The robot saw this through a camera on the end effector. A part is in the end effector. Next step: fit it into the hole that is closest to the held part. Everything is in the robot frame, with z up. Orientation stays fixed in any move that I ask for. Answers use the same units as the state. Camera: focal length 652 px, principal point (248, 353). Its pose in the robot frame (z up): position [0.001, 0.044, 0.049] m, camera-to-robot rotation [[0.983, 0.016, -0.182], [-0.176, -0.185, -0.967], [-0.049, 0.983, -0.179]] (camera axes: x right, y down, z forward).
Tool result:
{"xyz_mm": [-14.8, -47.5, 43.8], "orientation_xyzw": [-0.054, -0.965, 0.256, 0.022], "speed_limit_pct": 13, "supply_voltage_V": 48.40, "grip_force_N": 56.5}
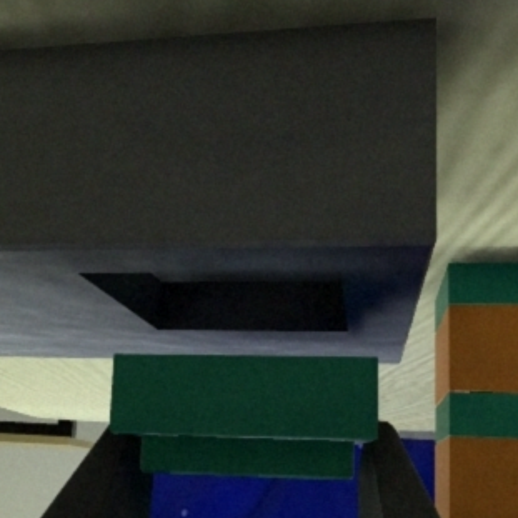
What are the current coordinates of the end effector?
[-14.8, -47.5, 43.8]
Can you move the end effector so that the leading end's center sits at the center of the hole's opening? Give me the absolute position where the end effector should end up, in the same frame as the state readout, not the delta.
[-18.9, -46.2, 34.6]
